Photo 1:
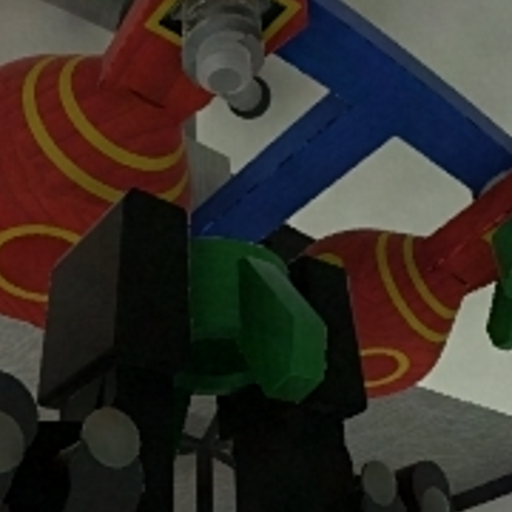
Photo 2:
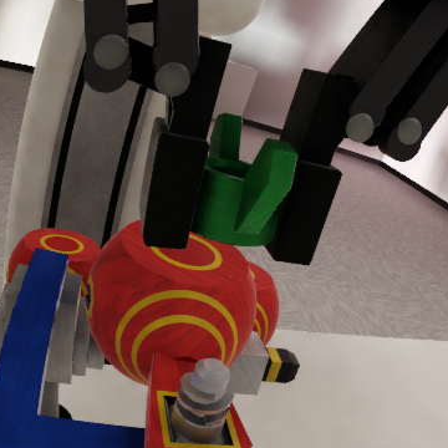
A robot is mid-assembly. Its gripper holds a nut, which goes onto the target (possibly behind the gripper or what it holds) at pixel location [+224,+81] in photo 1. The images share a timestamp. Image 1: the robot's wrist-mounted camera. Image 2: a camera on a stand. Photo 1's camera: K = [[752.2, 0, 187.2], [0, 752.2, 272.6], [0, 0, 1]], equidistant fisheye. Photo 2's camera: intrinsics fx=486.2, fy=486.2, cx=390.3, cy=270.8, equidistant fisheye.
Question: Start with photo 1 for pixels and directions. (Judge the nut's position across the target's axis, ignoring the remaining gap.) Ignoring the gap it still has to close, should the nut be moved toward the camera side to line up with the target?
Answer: Yes

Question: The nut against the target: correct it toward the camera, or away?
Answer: toward the camera

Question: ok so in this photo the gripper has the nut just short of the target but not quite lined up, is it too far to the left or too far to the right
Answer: too far to the left

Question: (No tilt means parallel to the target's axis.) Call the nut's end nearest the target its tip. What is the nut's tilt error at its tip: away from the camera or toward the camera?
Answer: The tip is off by 4° toward the camera.

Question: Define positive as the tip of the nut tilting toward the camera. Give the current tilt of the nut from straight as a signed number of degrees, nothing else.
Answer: 4
